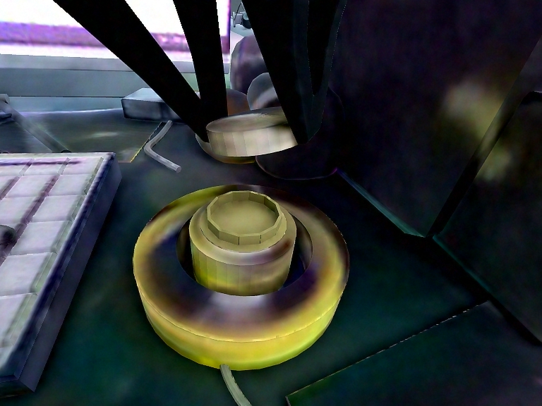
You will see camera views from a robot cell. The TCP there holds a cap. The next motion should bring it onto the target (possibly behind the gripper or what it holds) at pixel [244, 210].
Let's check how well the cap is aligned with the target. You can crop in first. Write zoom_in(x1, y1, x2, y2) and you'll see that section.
zoom_in(150, 70, 370, 290)
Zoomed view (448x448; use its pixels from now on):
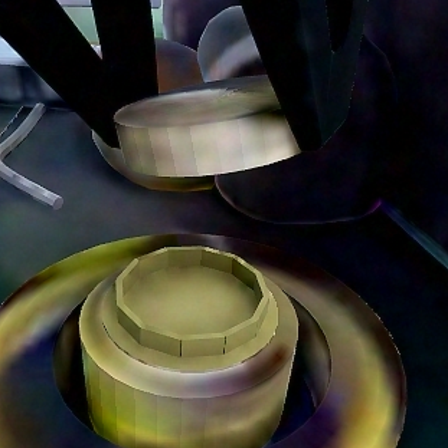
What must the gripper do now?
Swing the cap's upper end 13° right and 8° closer to the camera, pivoting on its lower end. Move the cap 4.8 mm left and 5.2 mm closer to the camera. Then push it straight on.
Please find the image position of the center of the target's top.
(192, 287)
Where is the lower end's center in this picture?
(225, 141)
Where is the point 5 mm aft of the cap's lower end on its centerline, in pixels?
(221, 115)
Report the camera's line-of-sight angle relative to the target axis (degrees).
52°
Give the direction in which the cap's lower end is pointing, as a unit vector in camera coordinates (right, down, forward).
[0.14, 0.87, 0.47]
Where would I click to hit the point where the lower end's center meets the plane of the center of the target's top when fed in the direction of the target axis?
(214, 275)
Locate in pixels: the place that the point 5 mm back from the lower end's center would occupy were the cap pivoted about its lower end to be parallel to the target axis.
(227, 116)
